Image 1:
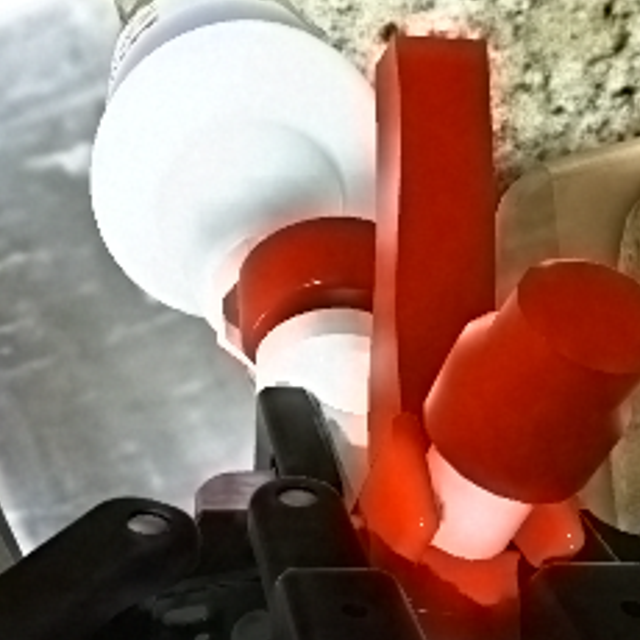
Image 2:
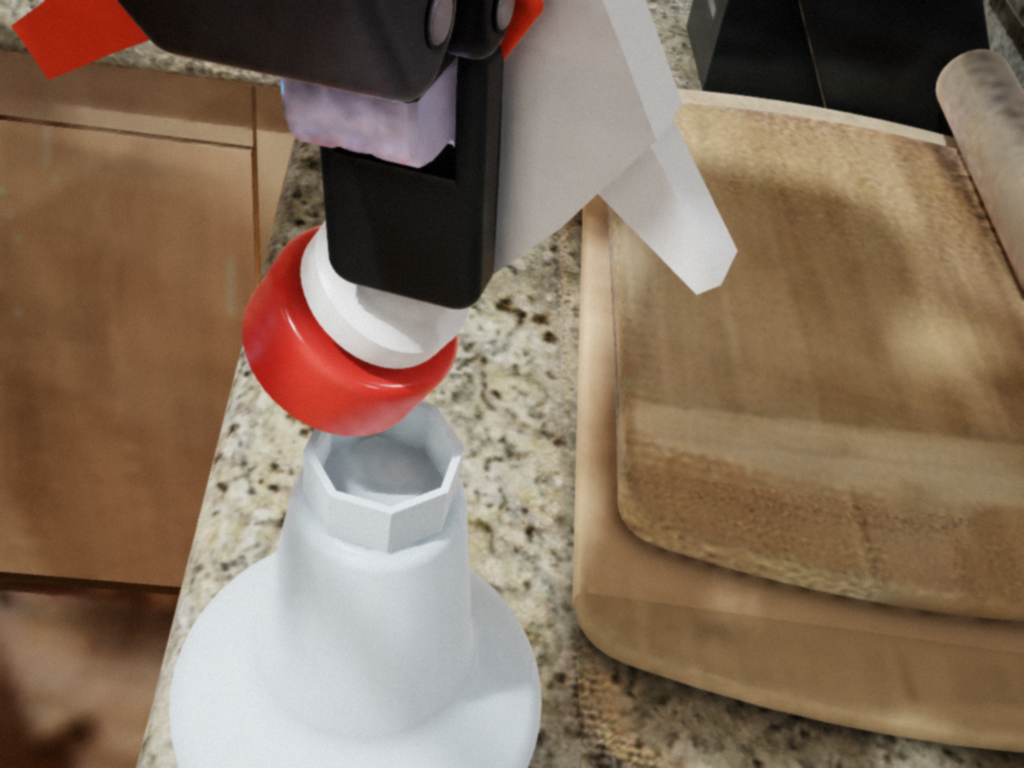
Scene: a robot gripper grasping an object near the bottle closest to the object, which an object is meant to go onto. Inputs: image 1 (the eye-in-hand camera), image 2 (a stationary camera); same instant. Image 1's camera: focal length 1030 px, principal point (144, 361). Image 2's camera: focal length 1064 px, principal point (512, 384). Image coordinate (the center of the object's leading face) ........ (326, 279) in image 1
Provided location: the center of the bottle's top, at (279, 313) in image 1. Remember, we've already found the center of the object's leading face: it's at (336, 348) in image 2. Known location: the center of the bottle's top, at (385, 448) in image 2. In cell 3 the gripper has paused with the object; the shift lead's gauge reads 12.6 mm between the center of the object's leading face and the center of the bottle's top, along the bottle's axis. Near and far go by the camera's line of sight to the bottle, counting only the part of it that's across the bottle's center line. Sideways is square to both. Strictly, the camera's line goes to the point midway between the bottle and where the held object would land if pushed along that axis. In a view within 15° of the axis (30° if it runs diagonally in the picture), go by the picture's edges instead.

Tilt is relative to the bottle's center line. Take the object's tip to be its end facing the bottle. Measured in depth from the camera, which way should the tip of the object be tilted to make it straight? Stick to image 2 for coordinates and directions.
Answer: Toward the camera
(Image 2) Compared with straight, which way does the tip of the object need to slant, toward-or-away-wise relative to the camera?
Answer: Toward the camera
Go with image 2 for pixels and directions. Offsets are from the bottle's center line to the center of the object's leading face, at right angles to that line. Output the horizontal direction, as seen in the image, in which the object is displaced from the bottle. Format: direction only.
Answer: left
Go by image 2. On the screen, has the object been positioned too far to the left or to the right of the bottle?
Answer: It has been positioned too far to the left.
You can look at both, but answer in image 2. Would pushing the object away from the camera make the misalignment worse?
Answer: Yes
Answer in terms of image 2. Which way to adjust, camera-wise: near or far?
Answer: Near.
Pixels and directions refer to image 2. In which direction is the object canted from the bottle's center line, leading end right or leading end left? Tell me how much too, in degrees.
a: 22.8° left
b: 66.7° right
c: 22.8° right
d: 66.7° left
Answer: a
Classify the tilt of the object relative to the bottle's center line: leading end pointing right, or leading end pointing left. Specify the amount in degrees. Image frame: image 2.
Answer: 22.8° left
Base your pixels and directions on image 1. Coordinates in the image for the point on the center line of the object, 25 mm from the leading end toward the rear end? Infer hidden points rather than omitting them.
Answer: (339, 388)
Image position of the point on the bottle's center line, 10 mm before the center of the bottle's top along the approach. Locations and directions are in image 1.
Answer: (285, 335)
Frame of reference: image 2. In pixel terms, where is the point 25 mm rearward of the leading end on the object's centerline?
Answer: (403, 269)
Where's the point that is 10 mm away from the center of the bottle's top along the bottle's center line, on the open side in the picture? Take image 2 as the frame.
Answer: (389, 410)
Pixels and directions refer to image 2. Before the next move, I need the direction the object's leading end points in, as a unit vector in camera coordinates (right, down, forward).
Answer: [-0.53, 0.46, 0.72]
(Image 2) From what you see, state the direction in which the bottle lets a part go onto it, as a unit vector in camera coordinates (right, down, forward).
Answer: [-0.15, 0.68, 0.72]
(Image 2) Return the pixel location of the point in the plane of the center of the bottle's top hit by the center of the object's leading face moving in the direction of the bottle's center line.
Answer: (333, 398)
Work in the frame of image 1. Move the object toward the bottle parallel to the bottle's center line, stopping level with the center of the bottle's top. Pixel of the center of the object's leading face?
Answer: (316, 254)
